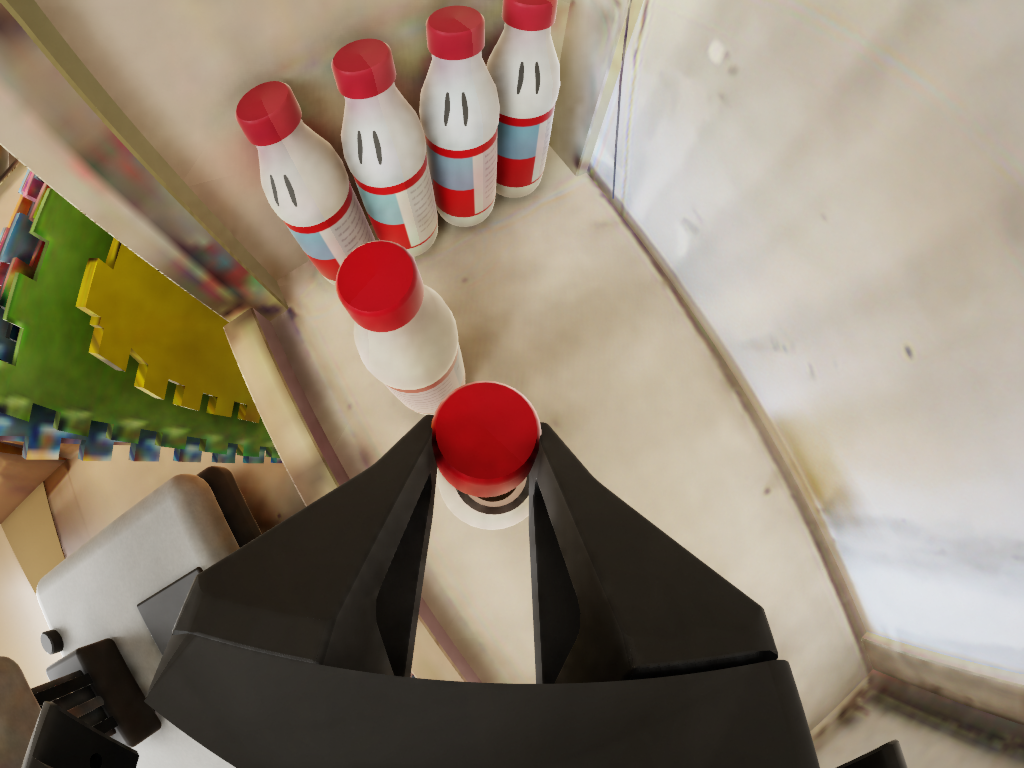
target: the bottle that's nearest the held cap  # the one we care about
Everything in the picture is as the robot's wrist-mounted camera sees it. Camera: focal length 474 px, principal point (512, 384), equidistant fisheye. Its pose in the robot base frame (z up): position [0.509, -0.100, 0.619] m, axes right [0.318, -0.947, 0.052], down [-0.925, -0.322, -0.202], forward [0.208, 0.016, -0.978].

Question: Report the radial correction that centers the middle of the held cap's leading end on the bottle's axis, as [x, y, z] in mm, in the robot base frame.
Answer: [-5.3, -4.2, 0.0]
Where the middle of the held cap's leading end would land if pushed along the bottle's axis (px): (484, 449)
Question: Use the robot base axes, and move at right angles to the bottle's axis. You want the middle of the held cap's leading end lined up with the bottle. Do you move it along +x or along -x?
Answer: -x
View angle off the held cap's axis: 16.0°
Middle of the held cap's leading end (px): (484, 447)
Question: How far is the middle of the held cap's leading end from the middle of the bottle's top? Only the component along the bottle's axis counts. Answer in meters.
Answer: Can't tell exactly from nearly end-on: about 0.0010 to 0.0140 m. A side view would settle it.
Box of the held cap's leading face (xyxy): [434, 400, 535, 497]
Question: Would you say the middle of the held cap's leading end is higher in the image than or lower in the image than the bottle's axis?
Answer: Higher
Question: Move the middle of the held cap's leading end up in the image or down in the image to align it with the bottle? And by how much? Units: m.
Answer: Down, 0.0064 m
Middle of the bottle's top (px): (493, 473)
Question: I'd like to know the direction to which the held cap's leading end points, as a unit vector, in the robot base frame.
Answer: [-0.20, -0.04, -0.98]
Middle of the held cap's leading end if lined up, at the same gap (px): (494, 473)
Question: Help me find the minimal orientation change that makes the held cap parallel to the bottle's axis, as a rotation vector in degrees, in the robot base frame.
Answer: [2, -12, 0]
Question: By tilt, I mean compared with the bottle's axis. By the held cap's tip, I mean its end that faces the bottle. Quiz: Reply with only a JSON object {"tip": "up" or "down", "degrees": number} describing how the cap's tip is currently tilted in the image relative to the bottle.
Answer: {"tip": "down", "degrees": 12.0}
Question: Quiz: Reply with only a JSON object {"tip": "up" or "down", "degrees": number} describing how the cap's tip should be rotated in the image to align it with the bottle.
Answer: {"tip": "up", "degrees": 12.0}
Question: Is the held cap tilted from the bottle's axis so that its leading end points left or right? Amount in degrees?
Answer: Left, 1.5°
